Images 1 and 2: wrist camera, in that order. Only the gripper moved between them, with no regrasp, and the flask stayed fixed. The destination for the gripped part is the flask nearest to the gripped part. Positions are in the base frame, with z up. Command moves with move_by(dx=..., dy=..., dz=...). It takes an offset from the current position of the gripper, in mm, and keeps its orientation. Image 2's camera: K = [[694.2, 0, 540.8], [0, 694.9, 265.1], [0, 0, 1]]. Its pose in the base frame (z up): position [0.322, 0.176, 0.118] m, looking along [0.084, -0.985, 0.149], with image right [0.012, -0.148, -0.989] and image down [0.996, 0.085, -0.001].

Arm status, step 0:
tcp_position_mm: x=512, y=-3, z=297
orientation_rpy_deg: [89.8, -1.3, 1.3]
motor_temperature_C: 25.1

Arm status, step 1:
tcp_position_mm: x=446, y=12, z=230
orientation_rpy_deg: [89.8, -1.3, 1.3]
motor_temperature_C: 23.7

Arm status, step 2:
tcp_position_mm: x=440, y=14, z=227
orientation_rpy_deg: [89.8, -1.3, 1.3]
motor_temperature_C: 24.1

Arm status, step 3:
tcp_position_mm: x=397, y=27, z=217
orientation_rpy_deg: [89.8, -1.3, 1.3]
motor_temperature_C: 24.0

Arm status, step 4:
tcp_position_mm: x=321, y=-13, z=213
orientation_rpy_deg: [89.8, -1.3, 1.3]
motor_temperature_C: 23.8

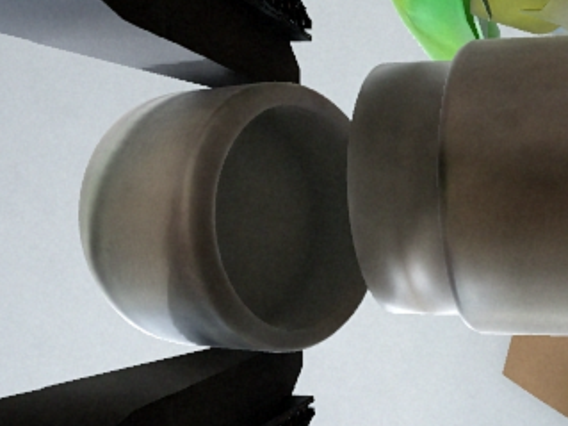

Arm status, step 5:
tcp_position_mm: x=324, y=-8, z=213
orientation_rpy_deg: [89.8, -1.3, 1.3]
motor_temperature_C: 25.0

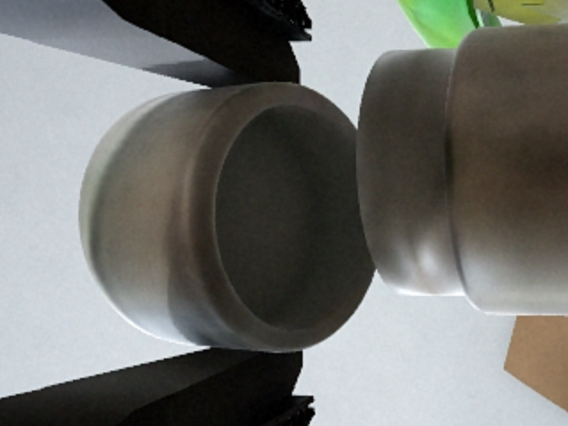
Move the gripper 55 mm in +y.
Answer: move_by(dx=0, dy=55, dz=0)
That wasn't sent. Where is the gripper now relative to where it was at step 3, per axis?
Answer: x=-73, y=-35, z=-4
